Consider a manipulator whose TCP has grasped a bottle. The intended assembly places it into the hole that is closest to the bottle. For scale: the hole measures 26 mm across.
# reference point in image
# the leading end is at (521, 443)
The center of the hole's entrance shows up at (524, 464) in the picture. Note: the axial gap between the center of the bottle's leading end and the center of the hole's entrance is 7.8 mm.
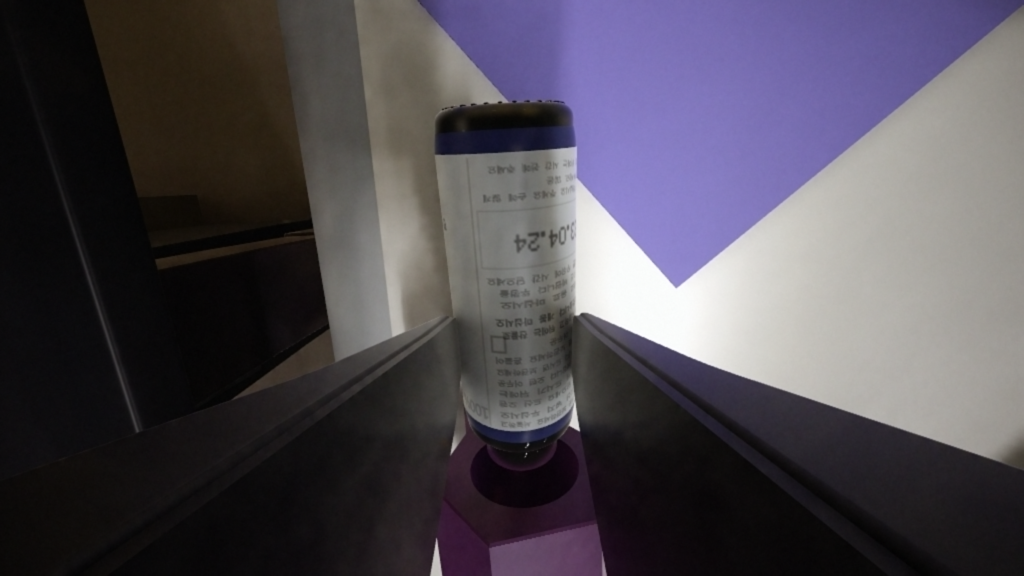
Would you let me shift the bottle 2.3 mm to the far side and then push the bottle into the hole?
Not yet. Swing the bottle's tail end 6° to the far side, pivoting on its leading end. Then make that move, and push it straight in.
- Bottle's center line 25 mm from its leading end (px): (516, 347)
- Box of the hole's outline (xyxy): [470, 431, 578, 507]
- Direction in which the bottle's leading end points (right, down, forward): [0.05, 0.93, 0.36]
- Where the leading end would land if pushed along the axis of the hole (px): (523, 471)
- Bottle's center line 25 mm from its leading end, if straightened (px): (514, 341)
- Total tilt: 6°
